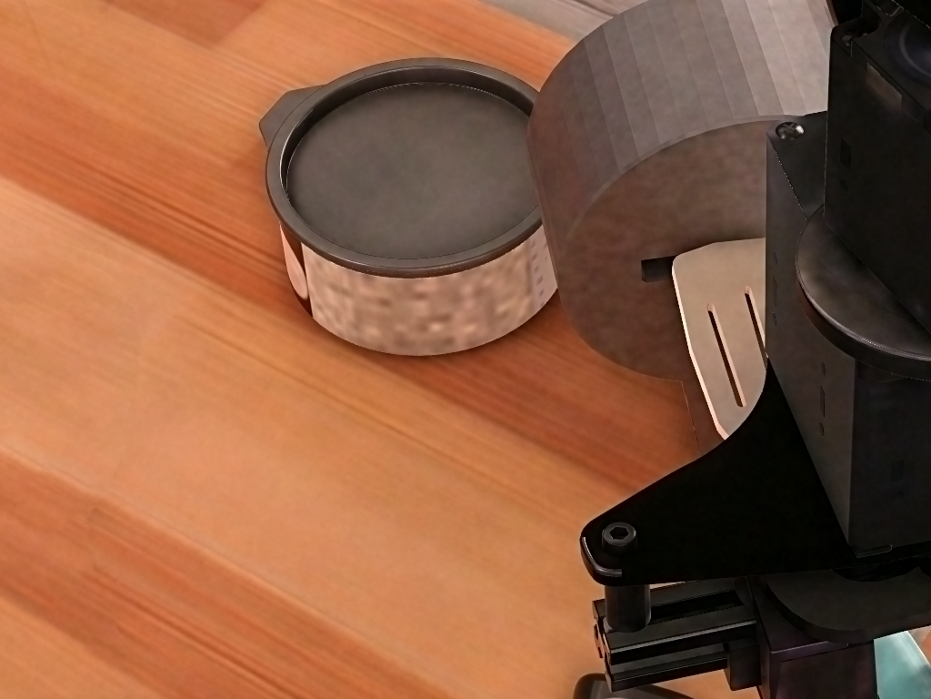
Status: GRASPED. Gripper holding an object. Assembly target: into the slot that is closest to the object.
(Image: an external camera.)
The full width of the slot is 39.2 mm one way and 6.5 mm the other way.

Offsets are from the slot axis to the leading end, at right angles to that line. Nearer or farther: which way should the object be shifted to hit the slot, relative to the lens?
Farther
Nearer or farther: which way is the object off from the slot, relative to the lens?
Nearer
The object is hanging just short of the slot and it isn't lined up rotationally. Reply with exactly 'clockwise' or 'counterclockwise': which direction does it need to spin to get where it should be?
counterclockwise
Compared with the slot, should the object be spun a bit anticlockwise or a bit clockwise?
anticlockwise
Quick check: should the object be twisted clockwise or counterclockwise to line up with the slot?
counterclockwise
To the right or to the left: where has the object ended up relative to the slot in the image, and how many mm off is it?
To the right, 3.1 mm
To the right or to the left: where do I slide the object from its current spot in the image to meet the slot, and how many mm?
To the left, 3.1 mm
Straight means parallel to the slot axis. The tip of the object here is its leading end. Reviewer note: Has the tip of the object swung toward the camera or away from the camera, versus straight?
The tip has swung 2° toward the camera.
